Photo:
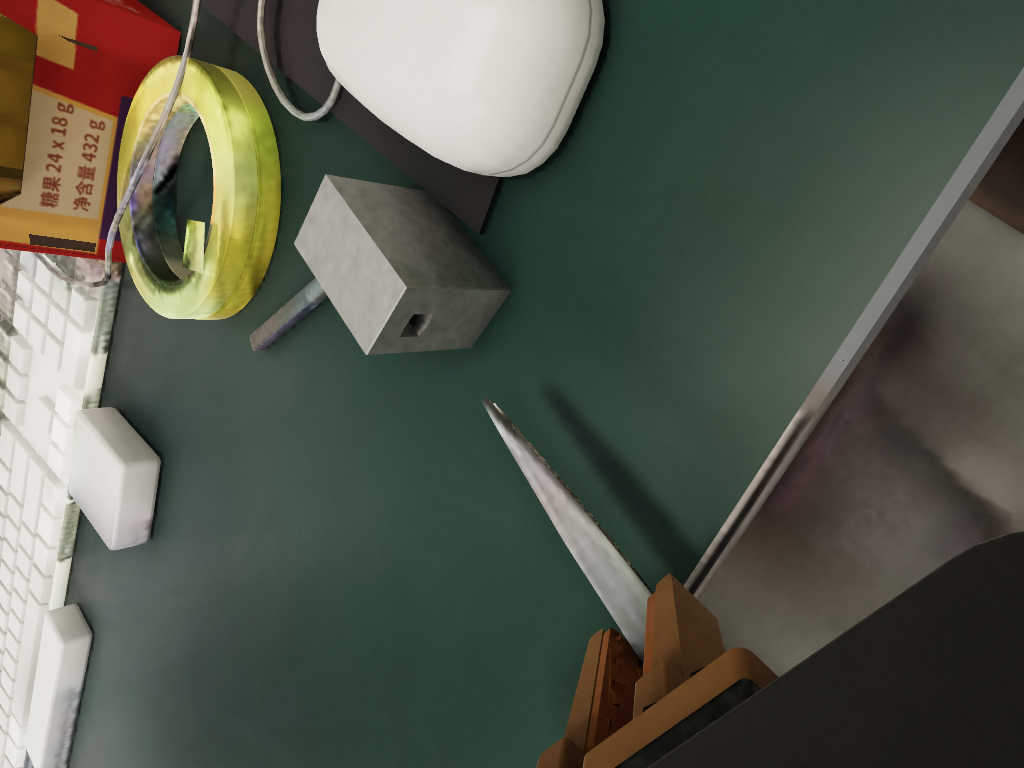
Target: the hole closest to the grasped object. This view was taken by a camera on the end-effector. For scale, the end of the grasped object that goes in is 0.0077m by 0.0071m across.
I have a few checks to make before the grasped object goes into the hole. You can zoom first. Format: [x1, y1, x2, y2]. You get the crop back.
[290, 270, 610, 590]
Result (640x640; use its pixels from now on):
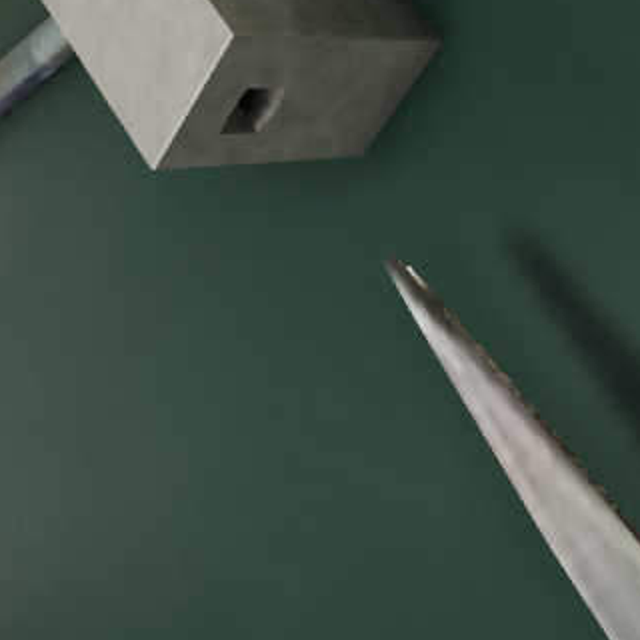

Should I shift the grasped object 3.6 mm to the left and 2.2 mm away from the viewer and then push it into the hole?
No. Twist the grasped object 28° anticlockwise, as seen from its rear end. Then make that move, and guide it straight in.

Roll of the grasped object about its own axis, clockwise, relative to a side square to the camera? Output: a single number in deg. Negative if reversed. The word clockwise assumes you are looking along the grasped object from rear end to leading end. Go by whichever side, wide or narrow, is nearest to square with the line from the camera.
-9
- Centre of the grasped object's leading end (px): (397, 264)
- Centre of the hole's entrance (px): (254, 111)
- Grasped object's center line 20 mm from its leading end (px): (487, 389)
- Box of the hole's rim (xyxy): [221, 88, 284, 134]
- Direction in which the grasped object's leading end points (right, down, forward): [-0.55, -0.73, 0.41]
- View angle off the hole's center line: 58°
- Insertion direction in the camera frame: [-0.55, -0.74, 0.39]
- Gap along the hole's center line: 31.5 mm
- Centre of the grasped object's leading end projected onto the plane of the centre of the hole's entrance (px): (271, 88)
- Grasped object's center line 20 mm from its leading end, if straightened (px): (487, 389)
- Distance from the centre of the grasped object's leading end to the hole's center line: 4.2 mm
